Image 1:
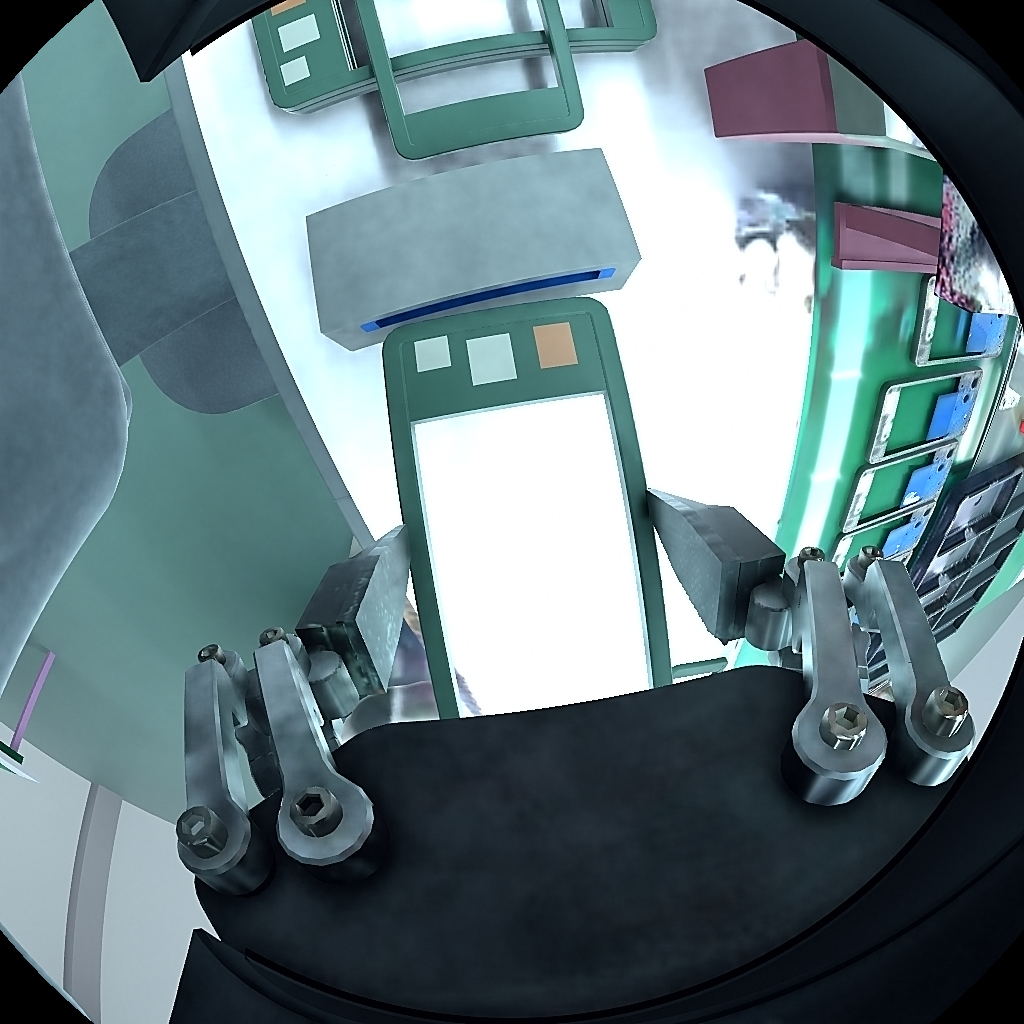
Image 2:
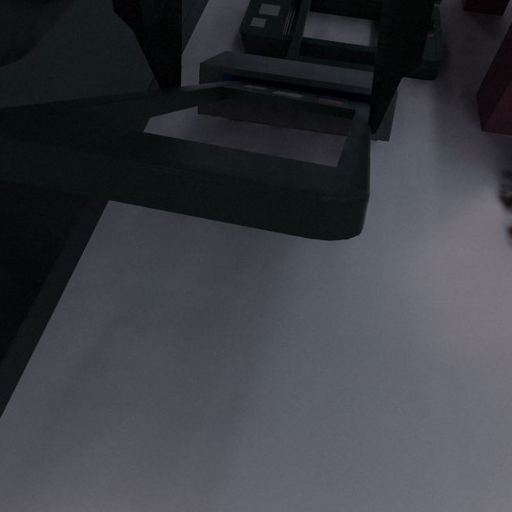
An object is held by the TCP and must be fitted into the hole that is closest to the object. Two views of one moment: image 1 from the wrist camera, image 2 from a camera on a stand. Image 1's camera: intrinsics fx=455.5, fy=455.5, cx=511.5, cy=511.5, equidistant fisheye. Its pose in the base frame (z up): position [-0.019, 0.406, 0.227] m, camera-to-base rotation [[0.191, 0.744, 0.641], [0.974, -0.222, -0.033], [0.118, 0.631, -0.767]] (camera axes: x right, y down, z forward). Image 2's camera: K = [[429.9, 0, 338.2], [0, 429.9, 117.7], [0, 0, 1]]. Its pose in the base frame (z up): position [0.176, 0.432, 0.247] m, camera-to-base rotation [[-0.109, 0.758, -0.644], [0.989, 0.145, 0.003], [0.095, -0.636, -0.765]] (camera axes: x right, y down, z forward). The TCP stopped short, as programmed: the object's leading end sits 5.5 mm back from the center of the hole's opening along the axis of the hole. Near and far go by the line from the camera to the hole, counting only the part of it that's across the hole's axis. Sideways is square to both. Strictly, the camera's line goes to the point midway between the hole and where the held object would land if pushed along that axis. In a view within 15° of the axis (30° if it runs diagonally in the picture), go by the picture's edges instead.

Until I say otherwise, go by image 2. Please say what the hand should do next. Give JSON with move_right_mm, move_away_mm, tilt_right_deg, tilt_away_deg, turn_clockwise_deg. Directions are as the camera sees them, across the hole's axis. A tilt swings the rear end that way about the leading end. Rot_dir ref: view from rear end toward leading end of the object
{"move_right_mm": -0.9, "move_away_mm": -1.8, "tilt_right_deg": 6, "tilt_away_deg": 7, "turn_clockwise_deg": -1}
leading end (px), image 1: [492, 311]
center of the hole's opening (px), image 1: [487, 295]
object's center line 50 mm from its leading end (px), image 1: [516, 453]
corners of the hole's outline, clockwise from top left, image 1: [373, 321], [601, 270], [597, 278], [380, 327]
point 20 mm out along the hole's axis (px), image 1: [501, 349]
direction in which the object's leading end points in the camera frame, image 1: [-0.16, -0.99, 0.04]
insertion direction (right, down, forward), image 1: [-0.22, -0.97, -0.12]
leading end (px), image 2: [299, 98]
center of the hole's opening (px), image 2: [301, 92]
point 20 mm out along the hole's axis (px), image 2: [296, 101]
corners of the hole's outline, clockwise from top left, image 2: [231, 75], [372, 95], [369, 109], [230, 89]
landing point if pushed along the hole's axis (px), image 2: [301, 96]
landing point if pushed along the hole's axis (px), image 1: [488, 297]
